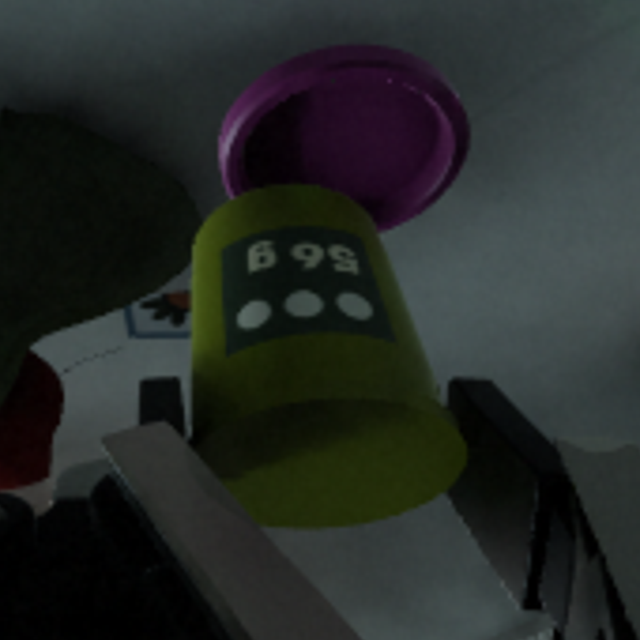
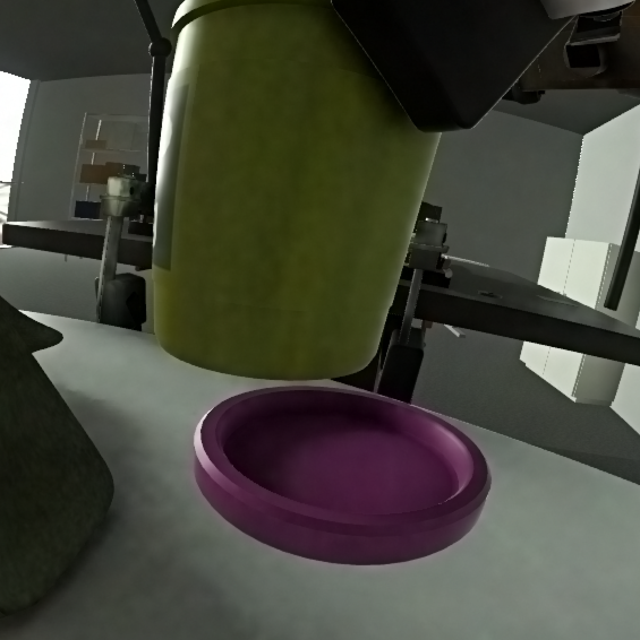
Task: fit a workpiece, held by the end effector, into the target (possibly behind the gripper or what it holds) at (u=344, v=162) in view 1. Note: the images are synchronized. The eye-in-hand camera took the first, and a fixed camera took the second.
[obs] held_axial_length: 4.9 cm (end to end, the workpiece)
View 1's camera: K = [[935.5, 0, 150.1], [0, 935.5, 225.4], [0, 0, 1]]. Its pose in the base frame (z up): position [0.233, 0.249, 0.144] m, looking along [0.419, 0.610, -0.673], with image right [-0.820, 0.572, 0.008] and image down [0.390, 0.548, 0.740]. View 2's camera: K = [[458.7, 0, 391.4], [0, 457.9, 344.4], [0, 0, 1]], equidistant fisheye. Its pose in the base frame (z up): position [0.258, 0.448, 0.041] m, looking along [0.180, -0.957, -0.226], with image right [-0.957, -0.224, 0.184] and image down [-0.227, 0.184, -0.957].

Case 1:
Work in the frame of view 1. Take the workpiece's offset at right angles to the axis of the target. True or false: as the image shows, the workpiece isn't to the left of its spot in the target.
False

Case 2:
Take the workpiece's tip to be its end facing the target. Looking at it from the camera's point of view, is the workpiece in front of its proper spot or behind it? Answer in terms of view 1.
behind

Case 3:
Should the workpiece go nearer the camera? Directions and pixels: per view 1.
Yes

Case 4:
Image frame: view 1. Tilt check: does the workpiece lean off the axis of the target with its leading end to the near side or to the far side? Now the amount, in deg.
1° to the near side
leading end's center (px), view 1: [284, 245]
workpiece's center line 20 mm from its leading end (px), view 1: [294, 326]
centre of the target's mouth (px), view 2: [346, 438]
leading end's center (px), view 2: [265, 342]
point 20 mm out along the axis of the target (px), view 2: [367, 322]
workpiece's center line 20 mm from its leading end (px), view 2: [280, 221]
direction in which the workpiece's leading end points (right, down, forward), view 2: [-0.17, 0.96, 0.23]
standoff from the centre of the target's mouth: 0.013 m
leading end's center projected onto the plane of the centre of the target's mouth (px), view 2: [257, 414]
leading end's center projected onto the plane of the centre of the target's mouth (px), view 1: [277, 198]

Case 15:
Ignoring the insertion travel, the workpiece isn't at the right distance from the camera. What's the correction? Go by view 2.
Bring it closer to the camera.

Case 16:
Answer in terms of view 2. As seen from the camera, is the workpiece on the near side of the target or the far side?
far
